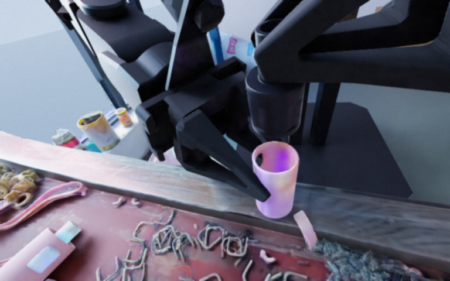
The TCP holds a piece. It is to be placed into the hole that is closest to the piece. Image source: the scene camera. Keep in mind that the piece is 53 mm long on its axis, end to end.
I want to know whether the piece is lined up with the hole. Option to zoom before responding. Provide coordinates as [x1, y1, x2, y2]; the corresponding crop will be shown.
[180, 0, 410, 230]
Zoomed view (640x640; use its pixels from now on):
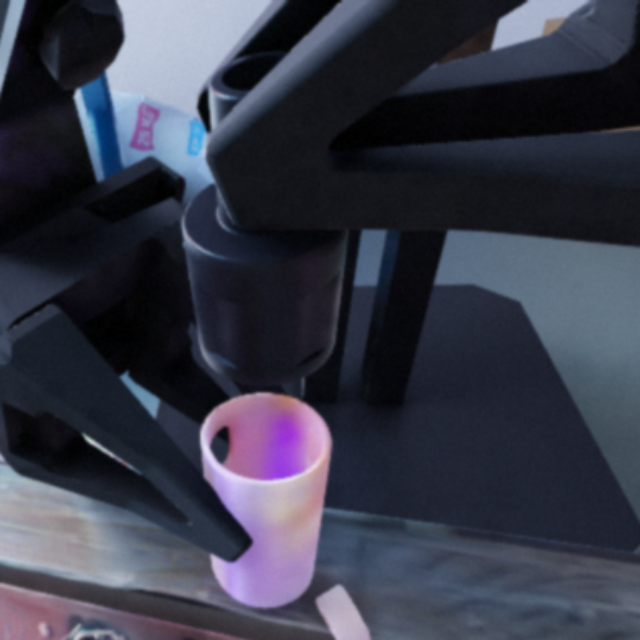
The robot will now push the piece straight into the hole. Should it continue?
Not yet. Swing the piece's back end 9.6 degrees further from the camera, pivoting on its bottom. Shift the piece 0.6 mm nearer to the camera. Then guide it straight in.
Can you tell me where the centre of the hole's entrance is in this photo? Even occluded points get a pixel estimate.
[264, 434]
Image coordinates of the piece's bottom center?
[265, 338]
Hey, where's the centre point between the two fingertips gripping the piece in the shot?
[213, 160]
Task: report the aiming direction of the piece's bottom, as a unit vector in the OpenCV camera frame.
[0.21, 0.62, 0.76]
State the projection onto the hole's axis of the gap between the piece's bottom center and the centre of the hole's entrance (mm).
28.8
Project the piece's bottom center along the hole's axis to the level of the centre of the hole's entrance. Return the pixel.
[263, 432]
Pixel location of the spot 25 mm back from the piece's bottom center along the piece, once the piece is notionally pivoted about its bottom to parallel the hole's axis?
[268, 227]
